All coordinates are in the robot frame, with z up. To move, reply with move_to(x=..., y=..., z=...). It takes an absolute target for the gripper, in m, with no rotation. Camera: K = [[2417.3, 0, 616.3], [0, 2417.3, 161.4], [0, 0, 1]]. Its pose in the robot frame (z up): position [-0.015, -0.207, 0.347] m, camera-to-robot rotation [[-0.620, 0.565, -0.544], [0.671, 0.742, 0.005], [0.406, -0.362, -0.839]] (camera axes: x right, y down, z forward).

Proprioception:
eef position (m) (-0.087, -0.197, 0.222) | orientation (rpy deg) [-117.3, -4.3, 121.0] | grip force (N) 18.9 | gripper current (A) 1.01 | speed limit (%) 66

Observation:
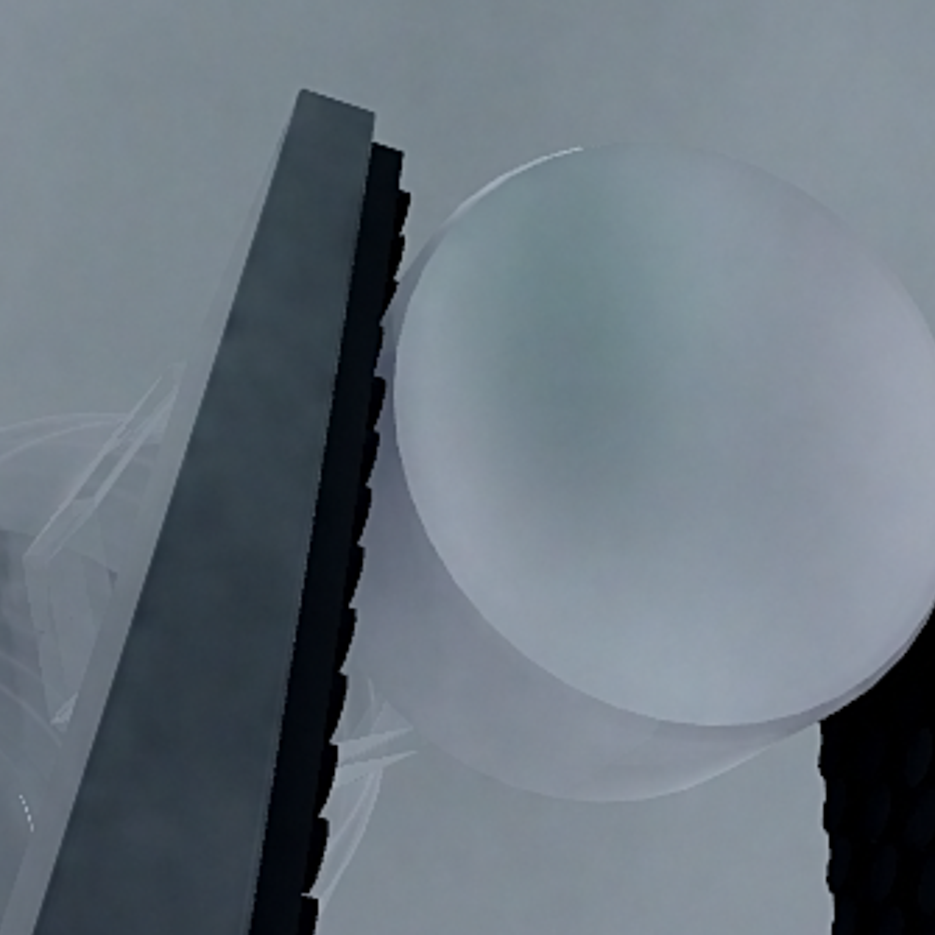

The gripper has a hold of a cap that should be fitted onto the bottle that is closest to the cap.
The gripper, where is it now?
(-0.087, -0.197, 0.222)
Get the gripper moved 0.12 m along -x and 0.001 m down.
move_to(x=-0.207, y=-0.197, z=0.221)
